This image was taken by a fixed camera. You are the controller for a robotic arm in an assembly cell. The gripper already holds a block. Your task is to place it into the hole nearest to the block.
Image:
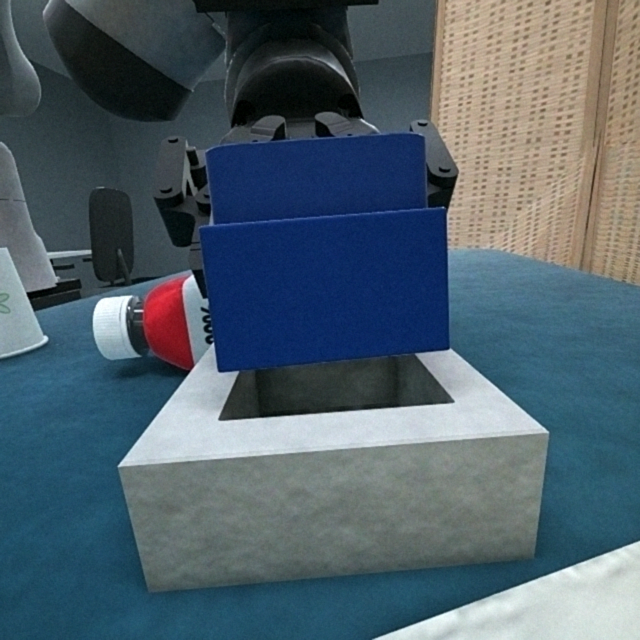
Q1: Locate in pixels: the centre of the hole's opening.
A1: (329, 365)
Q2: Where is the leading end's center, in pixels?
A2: (326, 336)
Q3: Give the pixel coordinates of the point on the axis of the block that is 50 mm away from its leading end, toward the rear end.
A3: (314, 190)
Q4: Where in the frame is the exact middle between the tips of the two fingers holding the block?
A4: (322, 283)
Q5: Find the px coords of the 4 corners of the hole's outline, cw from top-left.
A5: (251, 343), (396, 332), (456, 403), (216, 421)
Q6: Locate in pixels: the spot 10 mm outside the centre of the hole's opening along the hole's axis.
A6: (328, 339)
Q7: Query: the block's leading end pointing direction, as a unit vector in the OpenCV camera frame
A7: [0.08, 0.98, 0.17]
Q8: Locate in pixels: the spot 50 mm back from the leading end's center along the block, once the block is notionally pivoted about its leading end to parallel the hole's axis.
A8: (317, 188)
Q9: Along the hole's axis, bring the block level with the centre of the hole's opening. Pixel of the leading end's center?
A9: (327, 363)
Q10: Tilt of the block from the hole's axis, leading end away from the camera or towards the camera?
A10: Towards
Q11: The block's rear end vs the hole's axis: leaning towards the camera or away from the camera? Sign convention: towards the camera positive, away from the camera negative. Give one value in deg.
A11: -5
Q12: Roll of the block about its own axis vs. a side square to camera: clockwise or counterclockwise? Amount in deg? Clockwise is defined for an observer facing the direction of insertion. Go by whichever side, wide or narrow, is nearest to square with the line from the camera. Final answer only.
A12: Counterclockwise, 4°
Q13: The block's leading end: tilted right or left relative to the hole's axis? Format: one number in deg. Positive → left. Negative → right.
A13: -1
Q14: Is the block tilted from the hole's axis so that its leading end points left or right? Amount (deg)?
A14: Right, 1°
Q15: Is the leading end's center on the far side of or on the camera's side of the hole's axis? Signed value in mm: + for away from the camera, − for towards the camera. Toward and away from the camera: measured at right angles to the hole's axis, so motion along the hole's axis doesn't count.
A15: 2.8
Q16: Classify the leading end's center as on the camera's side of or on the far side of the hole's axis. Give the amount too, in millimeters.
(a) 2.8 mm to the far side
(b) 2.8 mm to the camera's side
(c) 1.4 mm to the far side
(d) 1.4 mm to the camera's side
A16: a
